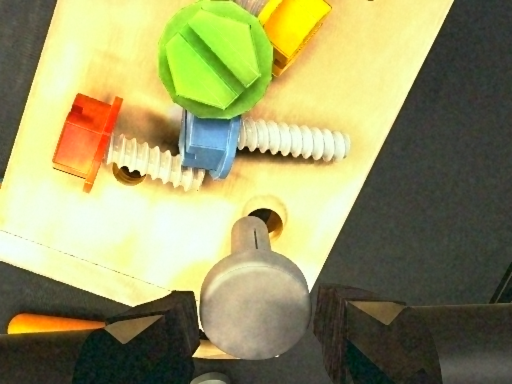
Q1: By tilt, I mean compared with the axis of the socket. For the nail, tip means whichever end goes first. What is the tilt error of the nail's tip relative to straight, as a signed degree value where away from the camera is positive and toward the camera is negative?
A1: -5°
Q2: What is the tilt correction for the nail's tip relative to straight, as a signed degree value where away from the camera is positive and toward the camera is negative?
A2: +5°
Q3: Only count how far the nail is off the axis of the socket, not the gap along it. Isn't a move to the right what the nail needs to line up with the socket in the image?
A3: Yes
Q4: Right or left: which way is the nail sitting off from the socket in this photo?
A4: left
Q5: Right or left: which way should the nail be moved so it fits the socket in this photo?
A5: right
